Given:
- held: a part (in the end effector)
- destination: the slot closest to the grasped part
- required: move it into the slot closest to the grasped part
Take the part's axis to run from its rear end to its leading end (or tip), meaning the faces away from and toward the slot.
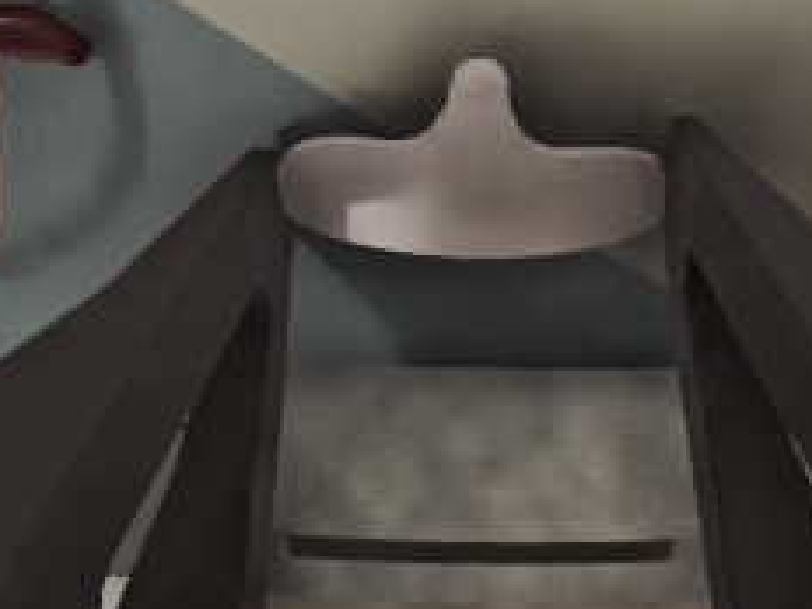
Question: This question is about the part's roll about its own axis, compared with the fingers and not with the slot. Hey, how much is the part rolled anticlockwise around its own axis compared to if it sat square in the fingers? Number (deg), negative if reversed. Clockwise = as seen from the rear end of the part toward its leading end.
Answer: 0.6
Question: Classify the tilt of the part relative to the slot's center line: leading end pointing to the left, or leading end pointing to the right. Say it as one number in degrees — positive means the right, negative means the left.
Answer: -1.0
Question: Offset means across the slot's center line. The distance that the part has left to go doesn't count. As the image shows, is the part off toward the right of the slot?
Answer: No
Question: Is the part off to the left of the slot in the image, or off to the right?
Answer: It's off to the left.
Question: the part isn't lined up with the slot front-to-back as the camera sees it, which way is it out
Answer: back, away from the camera
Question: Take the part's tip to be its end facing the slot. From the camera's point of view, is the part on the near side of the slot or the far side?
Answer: The far side.
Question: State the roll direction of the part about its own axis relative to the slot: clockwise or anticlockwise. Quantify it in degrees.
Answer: anticlockwise, 0.5°
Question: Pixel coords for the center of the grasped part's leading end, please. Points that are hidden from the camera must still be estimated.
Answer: (466, 254)
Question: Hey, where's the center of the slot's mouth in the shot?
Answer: (482, 553)
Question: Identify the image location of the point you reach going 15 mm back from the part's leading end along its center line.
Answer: (473, 156)
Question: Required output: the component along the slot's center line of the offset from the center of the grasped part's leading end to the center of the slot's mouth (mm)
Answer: 24.1 mm
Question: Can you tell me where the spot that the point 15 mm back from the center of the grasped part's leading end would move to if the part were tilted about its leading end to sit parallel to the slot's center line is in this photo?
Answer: (471, 151)
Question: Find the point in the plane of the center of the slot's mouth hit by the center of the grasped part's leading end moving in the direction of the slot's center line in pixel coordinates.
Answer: (459, 387)
